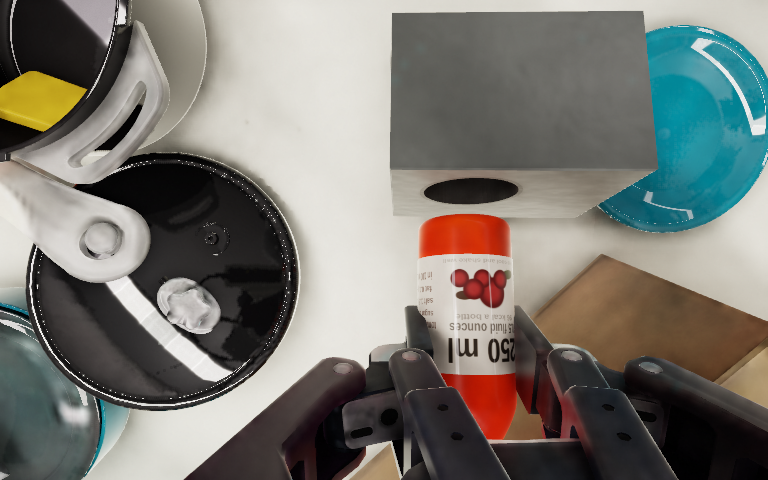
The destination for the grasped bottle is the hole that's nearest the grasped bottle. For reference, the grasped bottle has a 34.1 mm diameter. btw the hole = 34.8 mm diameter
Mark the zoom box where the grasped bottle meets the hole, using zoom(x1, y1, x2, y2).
zoom(290, 80, 690, 480)
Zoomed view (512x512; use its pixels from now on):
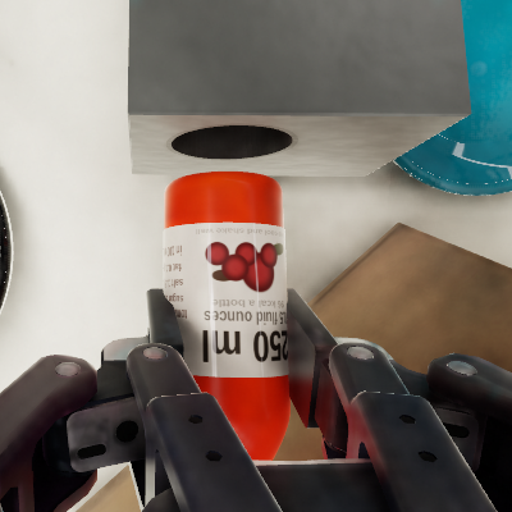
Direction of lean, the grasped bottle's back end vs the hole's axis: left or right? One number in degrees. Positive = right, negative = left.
0
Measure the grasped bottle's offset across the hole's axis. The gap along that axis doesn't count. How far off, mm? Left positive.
3 mm
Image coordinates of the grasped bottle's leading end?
(222,181)
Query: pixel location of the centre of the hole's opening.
(230,144)
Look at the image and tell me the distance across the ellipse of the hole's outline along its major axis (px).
121 px
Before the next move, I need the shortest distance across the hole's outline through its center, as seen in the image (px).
33 px
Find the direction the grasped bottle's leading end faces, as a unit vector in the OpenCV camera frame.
[0.01, -0.98, 0.18]
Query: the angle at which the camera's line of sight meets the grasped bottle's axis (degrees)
77°
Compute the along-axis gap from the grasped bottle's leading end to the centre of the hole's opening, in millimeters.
11 mm
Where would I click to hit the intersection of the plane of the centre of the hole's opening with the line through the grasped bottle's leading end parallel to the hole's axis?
(221,144)
